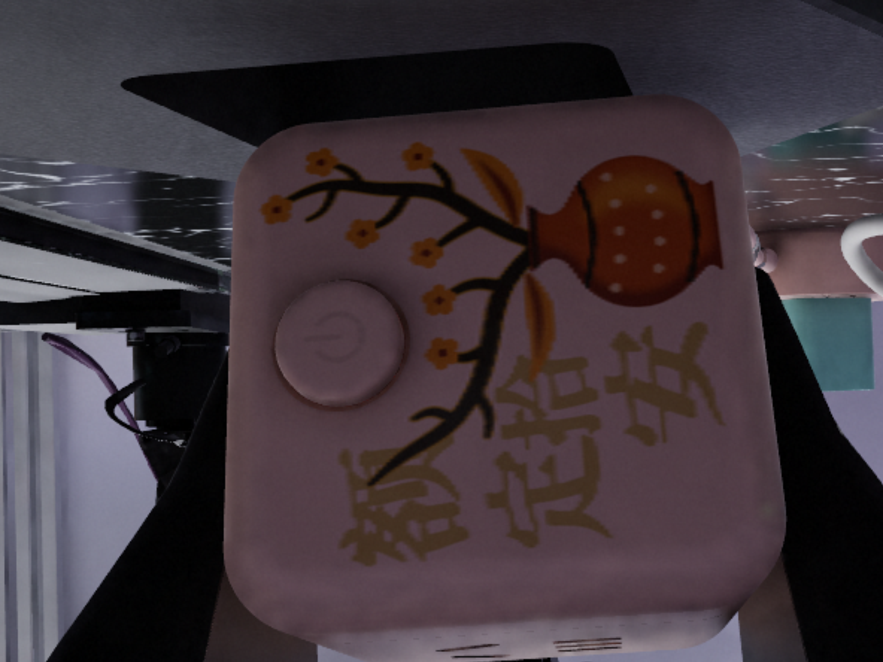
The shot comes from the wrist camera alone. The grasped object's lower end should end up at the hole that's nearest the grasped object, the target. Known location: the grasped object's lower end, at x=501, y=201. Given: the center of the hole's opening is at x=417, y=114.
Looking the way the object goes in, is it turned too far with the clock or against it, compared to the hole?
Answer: With it

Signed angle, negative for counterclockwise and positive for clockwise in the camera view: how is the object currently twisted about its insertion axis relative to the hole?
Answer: 7°

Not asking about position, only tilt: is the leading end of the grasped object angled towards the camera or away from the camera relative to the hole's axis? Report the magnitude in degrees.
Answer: Away, 17°

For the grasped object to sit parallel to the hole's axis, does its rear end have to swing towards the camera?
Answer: No
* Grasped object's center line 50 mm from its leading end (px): x=521, y=578
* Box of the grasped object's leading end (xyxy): [264, 79, 696, 289]
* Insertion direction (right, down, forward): [-0.03, -1.00, 0.04]
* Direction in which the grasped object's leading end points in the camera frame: [-0.06, -0.94, 0.34]
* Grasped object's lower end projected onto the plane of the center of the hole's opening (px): x=498, y=112
